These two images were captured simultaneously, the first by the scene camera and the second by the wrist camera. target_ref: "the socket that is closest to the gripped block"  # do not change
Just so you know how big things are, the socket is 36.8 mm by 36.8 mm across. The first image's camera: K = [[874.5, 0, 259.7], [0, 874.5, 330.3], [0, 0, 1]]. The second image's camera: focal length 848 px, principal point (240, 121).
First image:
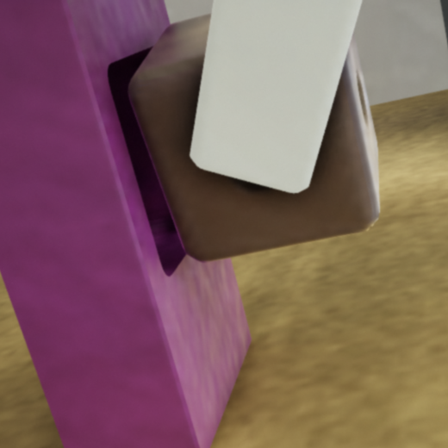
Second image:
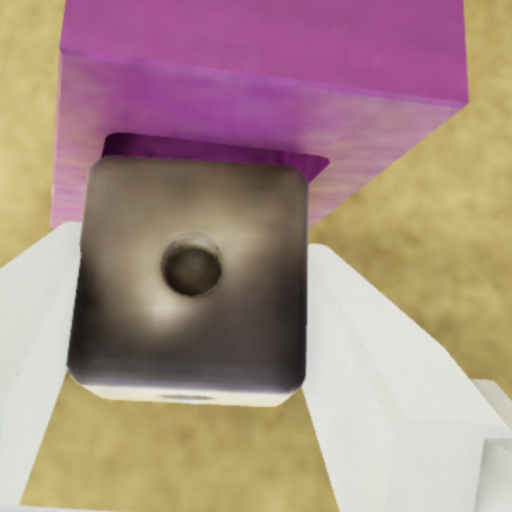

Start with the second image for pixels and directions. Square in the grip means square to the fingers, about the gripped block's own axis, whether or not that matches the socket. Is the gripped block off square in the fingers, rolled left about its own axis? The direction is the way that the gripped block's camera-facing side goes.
Yes

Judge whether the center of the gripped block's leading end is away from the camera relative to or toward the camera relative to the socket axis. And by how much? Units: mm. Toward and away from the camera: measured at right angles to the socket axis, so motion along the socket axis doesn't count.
Toward, 2 mm

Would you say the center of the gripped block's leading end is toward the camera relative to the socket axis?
Yes

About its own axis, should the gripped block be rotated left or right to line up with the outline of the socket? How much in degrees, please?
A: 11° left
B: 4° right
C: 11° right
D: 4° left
C

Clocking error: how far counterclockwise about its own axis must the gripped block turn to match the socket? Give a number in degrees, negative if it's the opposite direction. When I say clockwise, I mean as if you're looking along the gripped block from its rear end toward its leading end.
-11

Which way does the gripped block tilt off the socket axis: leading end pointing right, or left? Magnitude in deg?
0°

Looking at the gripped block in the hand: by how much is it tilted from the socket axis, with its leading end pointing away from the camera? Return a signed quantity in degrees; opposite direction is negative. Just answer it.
+1
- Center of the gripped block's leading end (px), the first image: (173, 143)
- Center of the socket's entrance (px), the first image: (164, 155)
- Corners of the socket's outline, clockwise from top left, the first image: (103, 66), (162, 42), (209, 221), (166, 282)
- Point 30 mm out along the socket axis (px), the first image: (323, 121)
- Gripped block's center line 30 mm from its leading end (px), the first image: (334, 106)
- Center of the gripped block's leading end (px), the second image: (200, 187)
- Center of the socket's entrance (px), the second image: (203, 177)
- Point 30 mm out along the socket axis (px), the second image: (192, 351)
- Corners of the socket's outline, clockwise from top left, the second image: (107, 130), (336, 157), (277, 213), (93, 194)
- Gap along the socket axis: 2 mm
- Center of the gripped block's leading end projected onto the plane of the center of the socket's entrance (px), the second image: (201, 174)
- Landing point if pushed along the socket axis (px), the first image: (160, 146)
